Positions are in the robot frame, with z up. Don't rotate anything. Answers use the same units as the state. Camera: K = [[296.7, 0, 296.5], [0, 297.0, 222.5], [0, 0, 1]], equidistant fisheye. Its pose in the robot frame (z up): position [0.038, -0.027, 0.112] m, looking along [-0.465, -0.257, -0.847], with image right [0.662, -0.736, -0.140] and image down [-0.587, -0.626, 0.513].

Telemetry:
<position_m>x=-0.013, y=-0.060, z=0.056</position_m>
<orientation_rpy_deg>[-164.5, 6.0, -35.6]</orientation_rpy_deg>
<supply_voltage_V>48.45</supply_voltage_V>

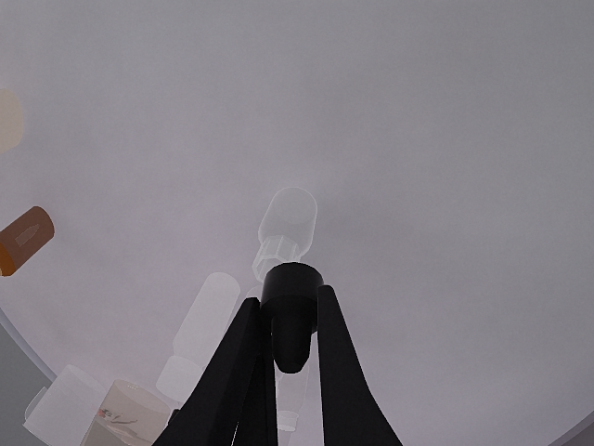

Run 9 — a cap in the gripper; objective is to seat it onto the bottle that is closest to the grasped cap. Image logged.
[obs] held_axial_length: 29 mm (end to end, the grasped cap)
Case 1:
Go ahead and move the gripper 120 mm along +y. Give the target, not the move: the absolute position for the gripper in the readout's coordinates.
x=-0.013, y=0.060, z=0.056
